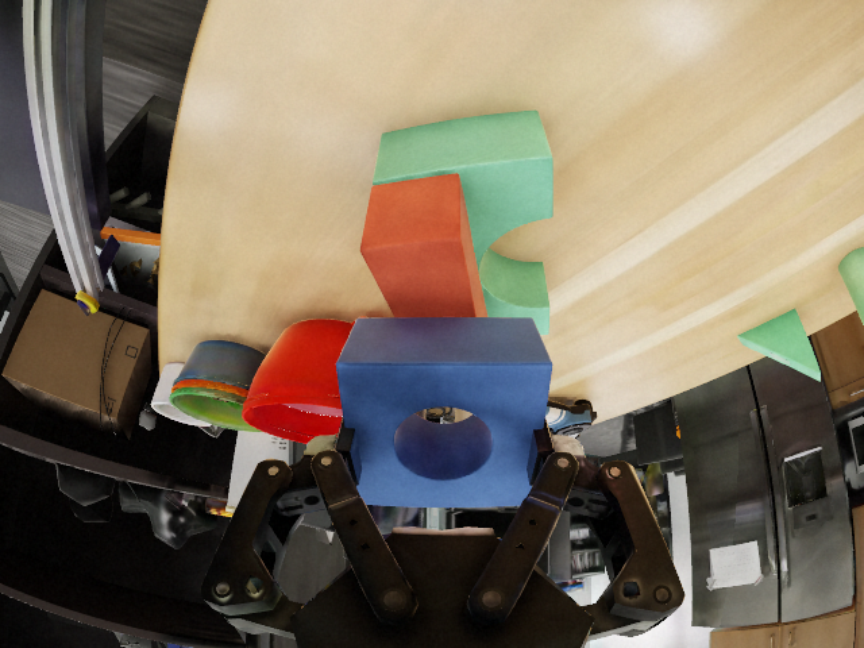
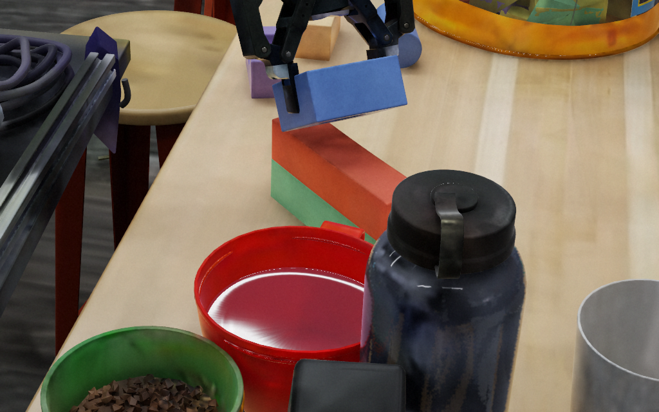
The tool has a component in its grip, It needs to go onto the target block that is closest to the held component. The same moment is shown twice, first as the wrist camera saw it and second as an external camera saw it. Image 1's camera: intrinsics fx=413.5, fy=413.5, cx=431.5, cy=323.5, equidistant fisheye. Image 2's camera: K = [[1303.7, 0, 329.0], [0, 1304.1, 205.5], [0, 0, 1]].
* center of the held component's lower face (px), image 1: [444, 391]
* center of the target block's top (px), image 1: [446, 343]
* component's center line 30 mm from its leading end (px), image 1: [444, 434]
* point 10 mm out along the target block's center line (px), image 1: [446, 361]
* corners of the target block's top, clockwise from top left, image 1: [356, 253], [459, 239], [495, 392], [439, 396]
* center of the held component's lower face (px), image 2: [343, 118]
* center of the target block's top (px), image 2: [345, 153]
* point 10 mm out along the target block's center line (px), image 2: [346, 141]
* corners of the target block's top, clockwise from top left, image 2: [270, 118], [309, 106], [426, 190], [386, 205]
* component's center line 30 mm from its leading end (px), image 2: [335, 80]
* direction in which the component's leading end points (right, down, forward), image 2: [0.20, 0.98, 0.04]
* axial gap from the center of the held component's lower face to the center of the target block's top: 27.7 mm
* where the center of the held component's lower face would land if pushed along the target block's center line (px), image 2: [341, 149]
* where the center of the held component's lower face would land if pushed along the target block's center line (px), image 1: [445, 338]

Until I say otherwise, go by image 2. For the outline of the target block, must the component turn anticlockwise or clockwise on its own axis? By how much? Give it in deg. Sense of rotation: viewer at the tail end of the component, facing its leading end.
anticlockwise, 11°

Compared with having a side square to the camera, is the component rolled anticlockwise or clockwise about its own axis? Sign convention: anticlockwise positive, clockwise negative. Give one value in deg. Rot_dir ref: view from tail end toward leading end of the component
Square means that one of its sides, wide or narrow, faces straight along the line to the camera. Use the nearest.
+24

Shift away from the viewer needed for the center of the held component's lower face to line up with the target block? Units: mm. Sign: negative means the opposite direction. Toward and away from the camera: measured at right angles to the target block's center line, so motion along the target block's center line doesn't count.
-4.5

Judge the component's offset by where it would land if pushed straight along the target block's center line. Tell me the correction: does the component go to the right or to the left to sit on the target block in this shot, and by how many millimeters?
To the right, 2.9 millimeters

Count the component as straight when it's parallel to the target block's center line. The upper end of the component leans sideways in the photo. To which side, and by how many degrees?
Left, 15°

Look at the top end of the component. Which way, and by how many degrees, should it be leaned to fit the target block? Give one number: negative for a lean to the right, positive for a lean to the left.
-15°

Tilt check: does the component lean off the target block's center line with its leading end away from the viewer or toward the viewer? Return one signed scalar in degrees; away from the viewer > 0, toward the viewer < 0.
-31

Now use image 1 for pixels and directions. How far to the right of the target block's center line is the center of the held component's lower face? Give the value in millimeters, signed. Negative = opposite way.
-0.5
